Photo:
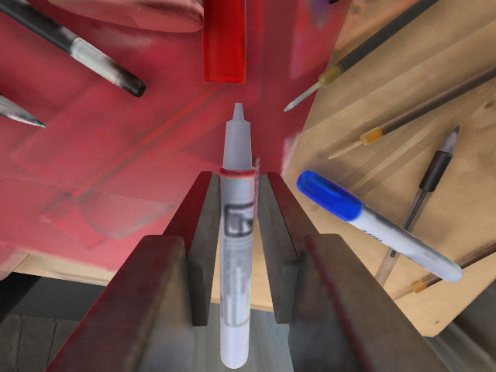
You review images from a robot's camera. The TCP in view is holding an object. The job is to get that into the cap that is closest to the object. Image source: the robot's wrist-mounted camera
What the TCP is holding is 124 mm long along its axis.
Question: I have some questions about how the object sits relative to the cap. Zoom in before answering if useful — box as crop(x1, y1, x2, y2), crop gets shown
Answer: crop(150, 30, 300, 180)
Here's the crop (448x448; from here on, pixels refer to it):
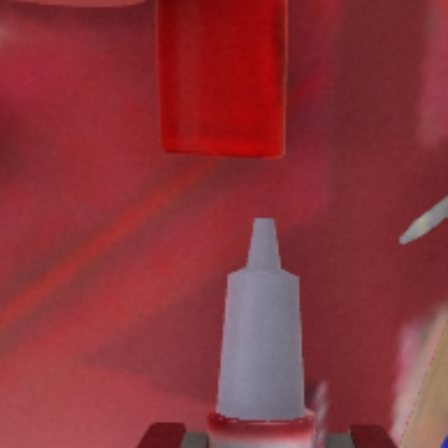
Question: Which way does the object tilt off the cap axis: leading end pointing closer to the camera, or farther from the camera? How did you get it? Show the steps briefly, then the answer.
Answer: Leading end at (264, 218)
20 mm back along its center line: (260, 379)
If it were straight, that would be at (259, 373)
The difference has a component of 7.4 px closer to the camera
At about 2.26 px/mm, that's 7.4 / 2.26 = 3.3 mm
Its tail end leans asin(3.3 / 20) = 9° that way, so its leading end points farther from the camera
Answer: farther
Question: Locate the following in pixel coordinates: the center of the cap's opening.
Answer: (222, 156)
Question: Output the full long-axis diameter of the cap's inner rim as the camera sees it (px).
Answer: 105 px
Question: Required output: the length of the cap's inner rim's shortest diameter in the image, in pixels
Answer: 1 px
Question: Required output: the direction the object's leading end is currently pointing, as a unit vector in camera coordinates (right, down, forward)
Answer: [0.04, -0.96, -0.27]
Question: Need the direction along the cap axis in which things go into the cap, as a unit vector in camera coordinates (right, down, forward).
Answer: [0.05, -0.91, -0.42]
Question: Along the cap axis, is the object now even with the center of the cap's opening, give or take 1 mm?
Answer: no
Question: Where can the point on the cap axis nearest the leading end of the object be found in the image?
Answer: (222, 211)
